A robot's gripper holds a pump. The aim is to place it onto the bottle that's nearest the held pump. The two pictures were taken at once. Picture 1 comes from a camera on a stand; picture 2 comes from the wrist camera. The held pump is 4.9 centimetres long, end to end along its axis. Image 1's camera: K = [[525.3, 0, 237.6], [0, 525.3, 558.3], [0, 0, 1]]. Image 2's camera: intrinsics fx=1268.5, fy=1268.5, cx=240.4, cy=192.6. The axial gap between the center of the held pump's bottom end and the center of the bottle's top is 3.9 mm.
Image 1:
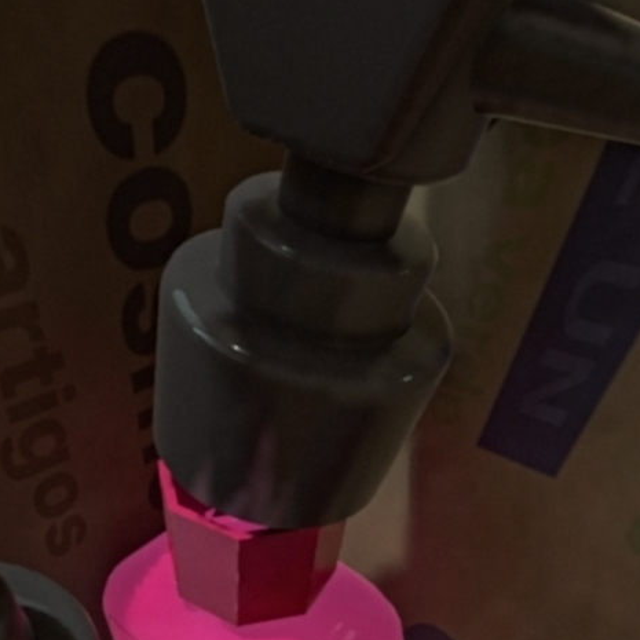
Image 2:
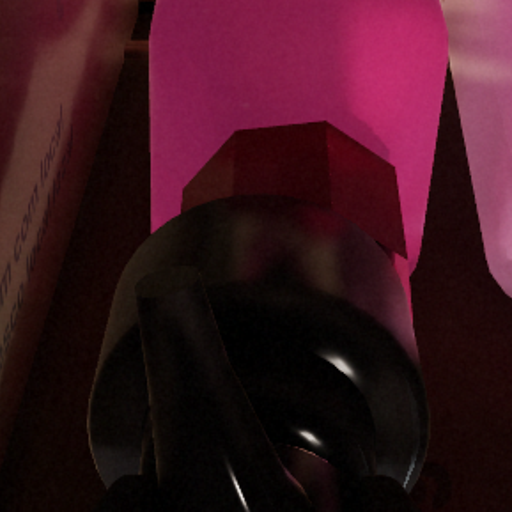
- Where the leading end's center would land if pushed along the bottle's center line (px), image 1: (270, 458)

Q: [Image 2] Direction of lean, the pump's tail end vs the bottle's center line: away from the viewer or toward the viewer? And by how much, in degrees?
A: Toward, 12°

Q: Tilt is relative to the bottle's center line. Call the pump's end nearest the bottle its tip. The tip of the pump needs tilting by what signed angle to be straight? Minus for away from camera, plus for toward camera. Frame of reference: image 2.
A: +12°
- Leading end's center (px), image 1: (271, 437)
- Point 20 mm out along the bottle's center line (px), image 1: (260, 339)

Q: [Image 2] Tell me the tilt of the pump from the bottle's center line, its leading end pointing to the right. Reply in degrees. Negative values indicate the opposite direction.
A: 0
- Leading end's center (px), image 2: (259, 330)
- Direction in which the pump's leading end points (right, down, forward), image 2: [0.02, -0.40, 0.92]

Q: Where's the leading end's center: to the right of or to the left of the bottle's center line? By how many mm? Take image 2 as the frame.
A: Left, 4 mm
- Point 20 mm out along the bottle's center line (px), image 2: (296, 431)
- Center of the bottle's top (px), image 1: (254, 471)
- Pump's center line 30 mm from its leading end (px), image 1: (335, 218)
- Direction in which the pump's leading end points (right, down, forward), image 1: [-0.17, 0.58, 0.80]
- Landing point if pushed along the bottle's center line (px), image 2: (260, 309)
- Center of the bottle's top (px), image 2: (294, 308)
